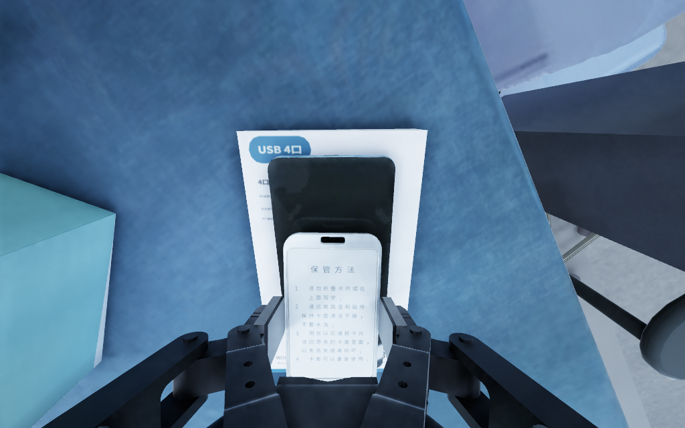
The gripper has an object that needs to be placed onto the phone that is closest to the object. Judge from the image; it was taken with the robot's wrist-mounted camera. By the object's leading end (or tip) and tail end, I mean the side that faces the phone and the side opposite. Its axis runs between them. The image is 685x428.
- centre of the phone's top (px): [334, 281]
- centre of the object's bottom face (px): [332, 309]
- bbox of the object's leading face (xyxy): [283, 232, 381, 378]
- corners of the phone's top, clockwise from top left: [265, 157], [397, 156], [382, 369], [289, 369]
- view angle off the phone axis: 36°
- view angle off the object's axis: 31°
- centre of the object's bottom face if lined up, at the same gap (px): [333, 300]
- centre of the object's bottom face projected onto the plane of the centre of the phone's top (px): [333, 289]
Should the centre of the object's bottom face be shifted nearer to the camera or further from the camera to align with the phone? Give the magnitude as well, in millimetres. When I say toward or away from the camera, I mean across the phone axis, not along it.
6 mm nearer
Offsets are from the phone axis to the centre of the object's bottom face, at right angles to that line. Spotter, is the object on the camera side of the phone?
No
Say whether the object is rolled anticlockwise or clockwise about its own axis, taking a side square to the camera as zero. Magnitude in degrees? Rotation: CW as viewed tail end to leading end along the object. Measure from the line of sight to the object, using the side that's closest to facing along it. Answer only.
2° anticlockwise
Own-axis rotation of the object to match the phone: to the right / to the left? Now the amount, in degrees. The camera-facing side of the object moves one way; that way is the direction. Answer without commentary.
1° left
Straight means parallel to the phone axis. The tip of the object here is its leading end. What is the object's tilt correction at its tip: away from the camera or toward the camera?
The tip needs 11° toward the camera.
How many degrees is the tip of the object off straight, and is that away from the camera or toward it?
11°, away from the camera
